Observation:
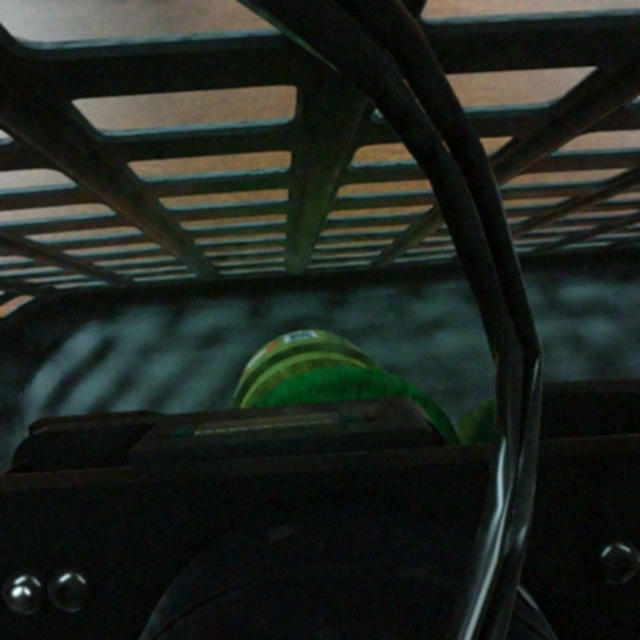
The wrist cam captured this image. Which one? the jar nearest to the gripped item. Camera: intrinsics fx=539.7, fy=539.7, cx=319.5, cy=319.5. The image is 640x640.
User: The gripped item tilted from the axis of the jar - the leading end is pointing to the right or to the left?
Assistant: right
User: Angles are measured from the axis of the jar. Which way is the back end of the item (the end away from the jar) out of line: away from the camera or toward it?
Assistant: Away from the camera
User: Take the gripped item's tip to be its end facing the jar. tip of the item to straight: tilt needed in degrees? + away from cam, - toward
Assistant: +14.8°
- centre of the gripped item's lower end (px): (344, 473)
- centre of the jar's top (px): (323, 449)
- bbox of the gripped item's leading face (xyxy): [226, 366, 462, 564]
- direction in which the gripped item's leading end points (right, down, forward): [0.02, -0.35, 0.94]
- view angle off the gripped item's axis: 36.4°
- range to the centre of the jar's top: 18.2 cm
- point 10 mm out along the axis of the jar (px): (325, 458)
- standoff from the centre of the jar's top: 23.5 mm
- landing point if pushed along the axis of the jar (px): (334, 448)
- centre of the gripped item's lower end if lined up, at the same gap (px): (330, 473)
